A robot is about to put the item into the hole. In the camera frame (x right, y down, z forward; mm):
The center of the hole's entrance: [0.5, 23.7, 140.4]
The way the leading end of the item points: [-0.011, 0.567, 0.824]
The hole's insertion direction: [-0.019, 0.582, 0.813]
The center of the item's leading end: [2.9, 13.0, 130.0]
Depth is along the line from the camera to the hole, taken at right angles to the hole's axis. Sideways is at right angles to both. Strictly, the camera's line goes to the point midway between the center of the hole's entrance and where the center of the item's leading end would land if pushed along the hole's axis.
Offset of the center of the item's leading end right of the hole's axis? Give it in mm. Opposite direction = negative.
1.9
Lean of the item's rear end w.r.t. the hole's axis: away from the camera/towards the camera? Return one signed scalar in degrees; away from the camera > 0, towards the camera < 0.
-1
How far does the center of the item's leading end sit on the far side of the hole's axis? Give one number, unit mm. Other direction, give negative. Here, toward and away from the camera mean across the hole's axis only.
2.8
